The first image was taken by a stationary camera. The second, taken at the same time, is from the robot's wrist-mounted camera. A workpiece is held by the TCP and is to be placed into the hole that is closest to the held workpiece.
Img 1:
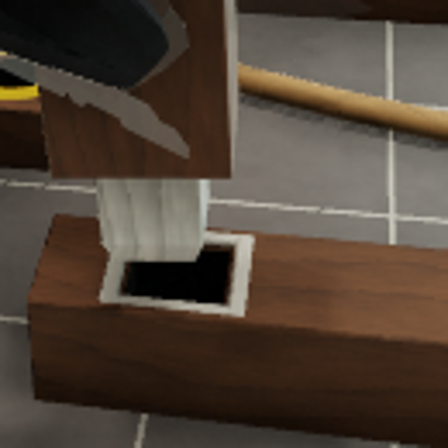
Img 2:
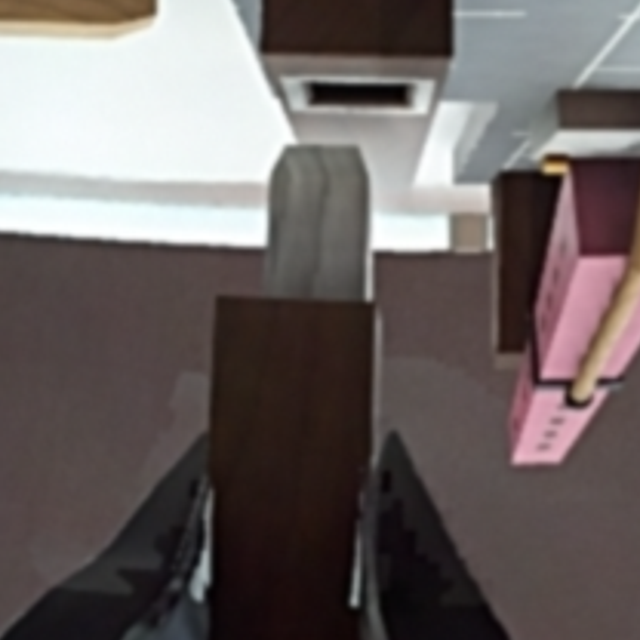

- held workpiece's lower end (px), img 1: (158, 241)
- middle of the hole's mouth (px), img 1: (178, 267)
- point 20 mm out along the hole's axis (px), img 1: (181, 139)
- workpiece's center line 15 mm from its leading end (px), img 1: (149, 140)
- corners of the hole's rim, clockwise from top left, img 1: (133, 235), (234, 244), (226, 302), (119, 291)
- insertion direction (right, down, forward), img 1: [0.04, 0.79, 0.62]
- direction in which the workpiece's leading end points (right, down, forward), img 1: [0.12, 0.79, 0.61]
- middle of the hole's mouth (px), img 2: (358, 96)
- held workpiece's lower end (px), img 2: (324, 155)
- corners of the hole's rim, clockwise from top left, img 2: (301, 81), (413, 84), (408, 109), (309, 107)
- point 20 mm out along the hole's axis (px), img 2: (354, 282)
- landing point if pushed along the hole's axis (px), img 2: (326, 91)
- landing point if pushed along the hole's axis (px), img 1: (157, 283)

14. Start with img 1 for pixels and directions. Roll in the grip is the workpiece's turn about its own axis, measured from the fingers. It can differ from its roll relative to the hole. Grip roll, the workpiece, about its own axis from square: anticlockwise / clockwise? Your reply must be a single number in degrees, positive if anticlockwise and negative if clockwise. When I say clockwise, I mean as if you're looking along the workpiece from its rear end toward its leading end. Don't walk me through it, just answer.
0

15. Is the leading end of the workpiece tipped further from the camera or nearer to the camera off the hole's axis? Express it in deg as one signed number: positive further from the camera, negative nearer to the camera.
0

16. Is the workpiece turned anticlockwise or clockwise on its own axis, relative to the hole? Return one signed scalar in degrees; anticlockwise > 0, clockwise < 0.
+2

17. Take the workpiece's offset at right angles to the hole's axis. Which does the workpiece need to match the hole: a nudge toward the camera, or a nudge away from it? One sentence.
It needs a nudge away from the camera.

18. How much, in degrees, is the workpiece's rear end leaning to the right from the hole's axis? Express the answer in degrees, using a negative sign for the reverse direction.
-4

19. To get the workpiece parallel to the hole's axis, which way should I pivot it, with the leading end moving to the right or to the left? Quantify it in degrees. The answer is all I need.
4° left

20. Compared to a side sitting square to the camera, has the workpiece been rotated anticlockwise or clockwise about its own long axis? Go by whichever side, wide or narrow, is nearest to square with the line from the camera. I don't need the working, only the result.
clockwise

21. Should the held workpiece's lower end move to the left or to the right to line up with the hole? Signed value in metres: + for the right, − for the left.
+0.0026

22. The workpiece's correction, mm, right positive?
2.6 mm

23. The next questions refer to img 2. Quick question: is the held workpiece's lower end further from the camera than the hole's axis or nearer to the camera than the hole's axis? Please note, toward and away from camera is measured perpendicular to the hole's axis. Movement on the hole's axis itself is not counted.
nearer

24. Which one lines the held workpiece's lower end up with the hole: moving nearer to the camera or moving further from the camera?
further
